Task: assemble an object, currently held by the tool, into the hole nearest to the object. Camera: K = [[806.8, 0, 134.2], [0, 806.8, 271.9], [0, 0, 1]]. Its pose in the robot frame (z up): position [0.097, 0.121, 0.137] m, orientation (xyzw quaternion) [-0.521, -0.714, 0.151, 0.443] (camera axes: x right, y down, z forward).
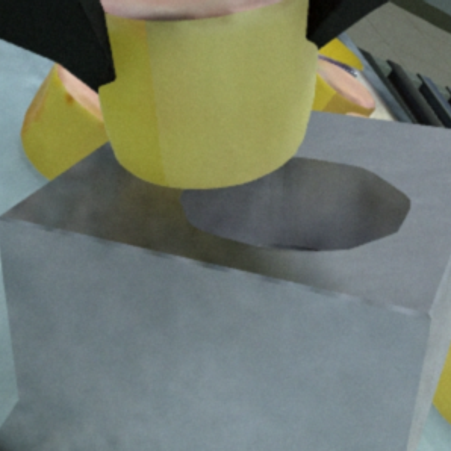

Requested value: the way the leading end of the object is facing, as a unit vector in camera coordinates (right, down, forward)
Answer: [0.11, 0.79, 0.60]

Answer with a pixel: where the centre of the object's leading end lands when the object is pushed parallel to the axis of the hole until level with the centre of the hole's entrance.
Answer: (208, 169)

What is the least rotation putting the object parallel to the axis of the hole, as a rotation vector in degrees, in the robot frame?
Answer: [-4, -6, -4]

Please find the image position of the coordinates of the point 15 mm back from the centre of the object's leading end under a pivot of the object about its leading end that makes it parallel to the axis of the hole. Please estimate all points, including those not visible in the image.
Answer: (209, 70)

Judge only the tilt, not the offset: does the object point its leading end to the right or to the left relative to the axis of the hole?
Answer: right

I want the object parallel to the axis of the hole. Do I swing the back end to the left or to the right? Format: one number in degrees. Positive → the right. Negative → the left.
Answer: 4

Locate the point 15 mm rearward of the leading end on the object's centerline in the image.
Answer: (203, 74)

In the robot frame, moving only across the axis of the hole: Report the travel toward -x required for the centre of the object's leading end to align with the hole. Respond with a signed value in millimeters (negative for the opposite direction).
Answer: -13.3

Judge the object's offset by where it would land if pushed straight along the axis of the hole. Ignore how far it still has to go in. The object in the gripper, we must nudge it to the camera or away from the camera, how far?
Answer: To the camera, 12.3 mm.

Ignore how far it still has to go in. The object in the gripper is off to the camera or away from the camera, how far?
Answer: Away from the camera, 12.3 mm.

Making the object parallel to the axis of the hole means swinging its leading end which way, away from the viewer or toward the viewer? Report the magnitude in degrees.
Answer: 7 degrees toward

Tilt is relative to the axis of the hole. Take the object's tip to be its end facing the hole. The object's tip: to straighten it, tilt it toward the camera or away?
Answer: Toward, by 7°.

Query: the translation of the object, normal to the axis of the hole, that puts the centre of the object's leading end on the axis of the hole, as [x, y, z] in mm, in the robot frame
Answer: [13.3, 11.9, 8.9]

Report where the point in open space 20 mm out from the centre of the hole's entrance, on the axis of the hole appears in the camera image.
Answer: (301, 89)

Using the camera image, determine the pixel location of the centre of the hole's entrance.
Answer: (292, 199)

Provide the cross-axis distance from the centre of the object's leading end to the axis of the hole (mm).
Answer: 20.0
